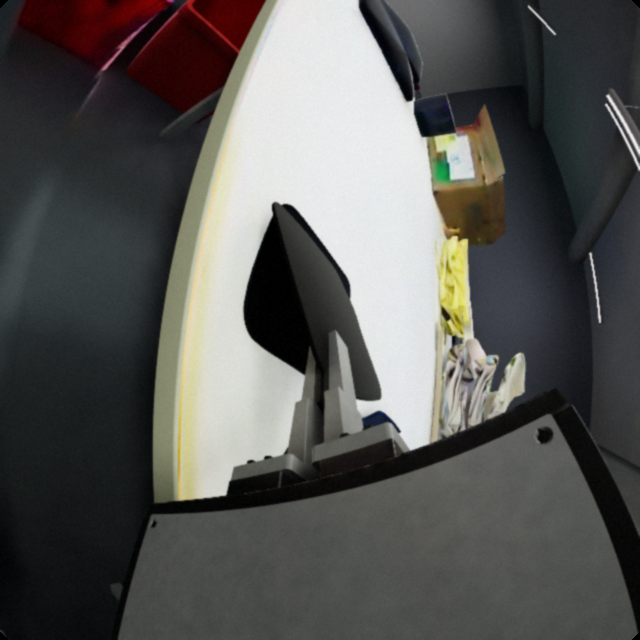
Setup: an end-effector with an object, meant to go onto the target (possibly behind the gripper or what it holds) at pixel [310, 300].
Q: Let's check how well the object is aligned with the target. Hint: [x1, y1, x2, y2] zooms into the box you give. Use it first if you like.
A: [130, 150, 470, 490]
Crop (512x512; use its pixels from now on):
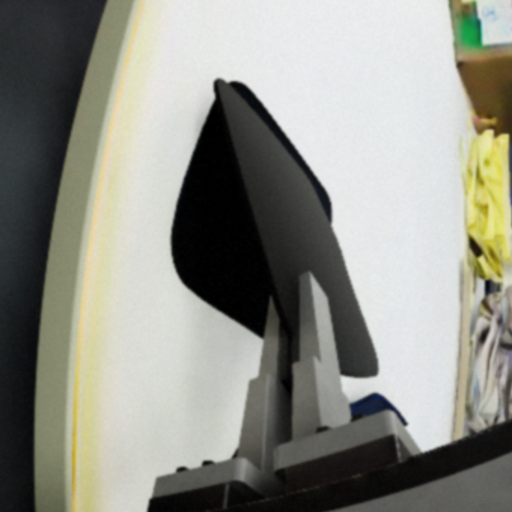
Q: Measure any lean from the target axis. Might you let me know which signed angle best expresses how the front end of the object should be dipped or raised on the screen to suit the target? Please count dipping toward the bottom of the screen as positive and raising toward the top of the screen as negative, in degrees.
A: -22°
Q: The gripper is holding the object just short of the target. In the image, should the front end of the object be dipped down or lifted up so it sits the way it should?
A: up
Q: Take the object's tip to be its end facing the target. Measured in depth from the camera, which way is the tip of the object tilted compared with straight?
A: Toward the camera
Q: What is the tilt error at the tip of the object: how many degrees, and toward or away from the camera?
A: 13° toward the camera
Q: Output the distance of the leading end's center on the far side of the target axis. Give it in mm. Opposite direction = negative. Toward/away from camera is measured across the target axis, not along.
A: -26
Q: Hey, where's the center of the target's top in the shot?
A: (272, 226)
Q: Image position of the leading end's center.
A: (304, 238)
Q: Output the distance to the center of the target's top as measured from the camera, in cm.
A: 24.9 cm
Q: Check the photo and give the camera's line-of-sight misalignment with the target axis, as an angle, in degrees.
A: 58 deg
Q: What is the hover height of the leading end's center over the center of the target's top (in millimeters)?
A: 33 mm
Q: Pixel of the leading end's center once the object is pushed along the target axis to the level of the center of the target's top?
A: (244, 241)
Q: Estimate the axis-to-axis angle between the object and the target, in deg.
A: 26 deg
